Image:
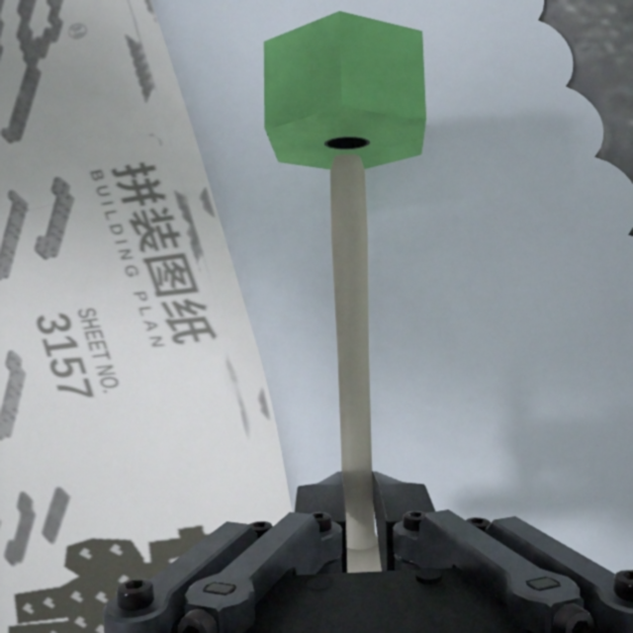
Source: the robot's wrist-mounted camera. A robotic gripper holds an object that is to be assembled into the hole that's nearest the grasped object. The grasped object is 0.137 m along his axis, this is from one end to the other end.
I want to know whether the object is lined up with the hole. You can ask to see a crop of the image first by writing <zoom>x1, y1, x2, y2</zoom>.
<zoom>200, 120, 430, 350</zoom>
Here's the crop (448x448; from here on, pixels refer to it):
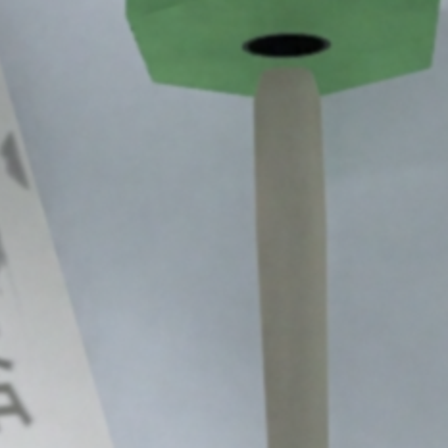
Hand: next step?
Move the object 5.7 mm to the far side. Then guide it straight in.
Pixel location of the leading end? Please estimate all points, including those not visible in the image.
x=286, y=67
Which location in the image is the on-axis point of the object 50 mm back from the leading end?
x=295, y=358
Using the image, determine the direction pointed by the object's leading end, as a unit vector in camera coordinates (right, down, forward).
[-0.02, -0.99, 0.16]
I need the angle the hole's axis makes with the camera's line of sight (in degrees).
68°
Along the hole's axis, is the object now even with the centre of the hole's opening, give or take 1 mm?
No
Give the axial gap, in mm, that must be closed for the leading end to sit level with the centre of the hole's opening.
6.1 mm
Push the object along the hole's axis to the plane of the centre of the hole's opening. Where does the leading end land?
x=285, y=33
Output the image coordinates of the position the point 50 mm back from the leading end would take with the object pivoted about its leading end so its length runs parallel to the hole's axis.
x=294, y=359
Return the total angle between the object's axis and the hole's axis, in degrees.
1°
